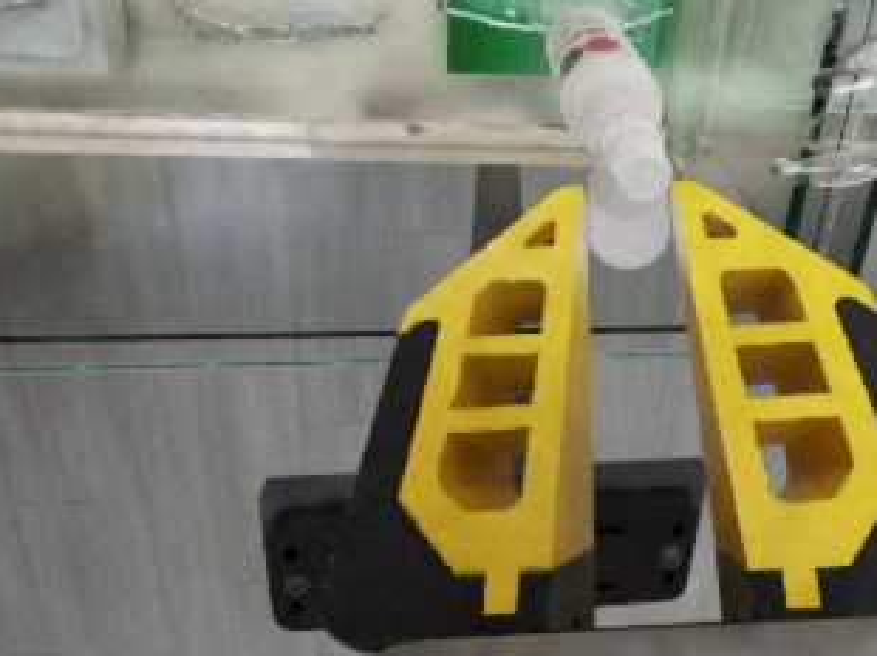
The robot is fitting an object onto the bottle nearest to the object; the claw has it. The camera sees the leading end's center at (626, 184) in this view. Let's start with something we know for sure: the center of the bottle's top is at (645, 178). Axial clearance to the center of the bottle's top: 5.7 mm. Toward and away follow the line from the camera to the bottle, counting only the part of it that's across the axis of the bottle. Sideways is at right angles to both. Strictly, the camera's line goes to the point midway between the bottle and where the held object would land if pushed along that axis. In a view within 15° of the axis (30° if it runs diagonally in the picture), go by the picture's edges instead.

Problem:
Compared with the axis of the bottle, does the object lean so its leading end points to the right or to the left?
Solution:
Right
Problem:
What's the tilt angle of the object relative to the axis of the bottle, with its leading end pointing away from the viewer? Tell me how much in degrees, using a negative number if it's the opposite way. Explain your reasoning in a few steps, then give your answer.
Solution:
If it were straight, the object would be seen about 29° from end-on
It's seen about 20° from end-on
Its back end leans 29 - 20 = 9° toward the viewer, so its leading end points away from the viewer
Answer: 9
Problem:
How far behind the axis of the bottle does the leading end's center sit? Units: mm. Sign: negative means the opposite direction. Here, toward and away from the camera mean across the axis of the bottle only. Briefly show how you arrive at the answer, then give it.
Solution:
Leading end at (626, 184), bottle at (645, 178)
Gap along the axis ≈ 5.7 mm
Pushed straight on, it lands at (622, 173)
Its miss has a component of 13.7 px toward the viewer
Scale that way ≈ 3.91 px/mm
Offset = 13.7 / 3.91 = 3.5 mm
Answer: -3.5
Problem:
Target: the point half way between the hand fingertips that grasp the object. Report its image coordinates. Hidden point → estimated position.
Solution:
(624, 193)
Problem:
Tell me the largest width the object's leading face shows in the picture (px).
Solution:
75 px
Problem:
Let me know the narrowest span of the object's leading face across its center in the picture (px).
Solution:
71 px
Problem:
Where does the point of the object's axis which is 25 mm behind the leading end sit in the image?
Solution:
(628, 233)
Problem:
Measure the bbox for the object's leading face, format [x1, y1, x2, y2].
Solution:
[588, 149, 663, 219]
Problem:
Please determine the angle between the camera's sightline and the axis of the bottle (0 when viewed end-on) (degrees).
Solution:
29 deg
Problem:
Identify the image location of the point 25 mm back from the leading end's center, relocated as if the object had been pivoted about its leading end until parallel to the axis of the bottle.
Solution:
(649, 247)
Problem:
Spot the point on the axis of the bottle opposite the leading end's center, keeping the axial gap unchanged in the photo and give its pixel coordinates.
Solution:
(650, 190)
